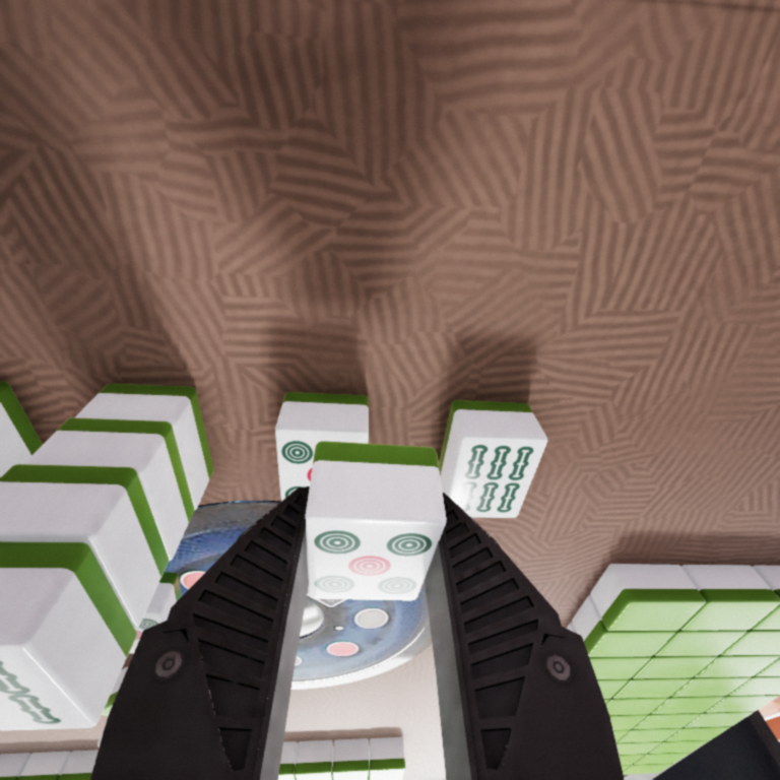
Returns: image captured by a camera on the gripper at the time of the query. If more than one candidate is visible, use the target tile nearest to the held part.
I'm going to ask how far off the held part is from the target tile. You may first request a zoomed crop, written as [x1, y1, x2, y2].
[230, 290, 570, 630]
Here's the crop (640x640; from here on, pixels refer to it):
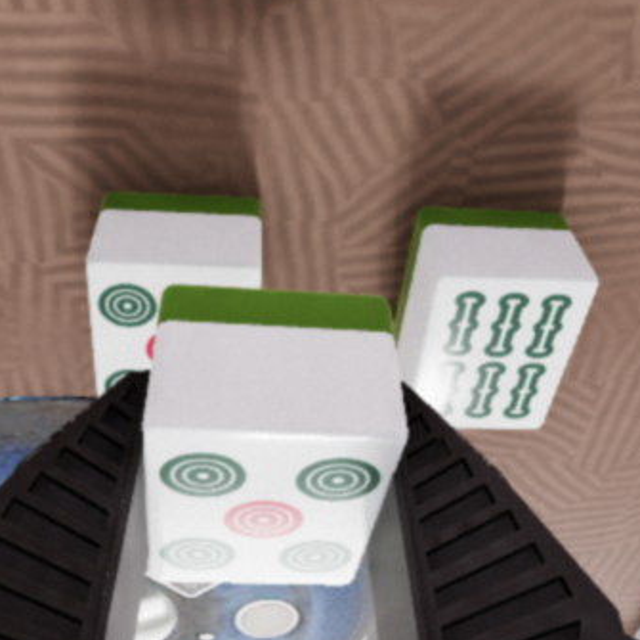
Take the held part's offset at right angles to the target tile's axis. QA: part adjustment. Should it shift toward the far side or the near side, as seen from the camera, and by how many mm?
Far side, 21 mm
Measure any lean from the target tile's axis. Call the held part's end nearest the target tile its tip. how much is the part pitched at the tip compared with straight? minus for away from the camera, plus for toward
+7.1°
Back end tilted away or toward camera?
away
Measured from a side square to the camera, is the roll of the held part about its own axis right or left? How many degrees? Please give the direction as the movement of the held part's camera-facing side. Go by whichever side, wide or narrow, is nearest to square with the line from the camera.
Right, 4.4 deg
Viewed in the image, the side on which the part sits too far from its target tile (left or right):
Right
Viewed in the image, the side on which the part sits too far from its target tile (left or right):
Right
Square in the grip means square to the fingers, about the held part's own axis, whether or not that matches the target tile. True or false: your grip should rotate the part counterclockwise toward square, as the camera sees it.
True
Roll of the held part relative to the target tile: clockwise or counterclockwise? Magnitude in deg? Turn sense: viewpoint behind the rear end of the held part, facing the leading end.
Clockwise, 1.1 deg
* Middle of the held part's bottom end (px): (265, 379)
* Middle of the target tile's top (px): (174, 350)
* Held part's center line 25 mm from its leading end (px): (263, 519)
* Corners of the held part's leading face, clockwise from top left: (162, 278), (391, 292), (343, 456), (163, 450)
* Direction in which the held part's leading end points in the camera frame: [-0.03, -0.66, 0.76]
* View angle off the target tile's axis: 46.3 deg
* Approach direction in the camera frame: [-0.05, -0.56, 0.83]
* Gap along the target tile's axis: 26 mm
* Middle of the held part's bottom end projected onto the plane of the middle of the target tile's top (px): (263, 280)
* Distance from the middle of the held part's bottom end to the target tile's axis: 28 mm
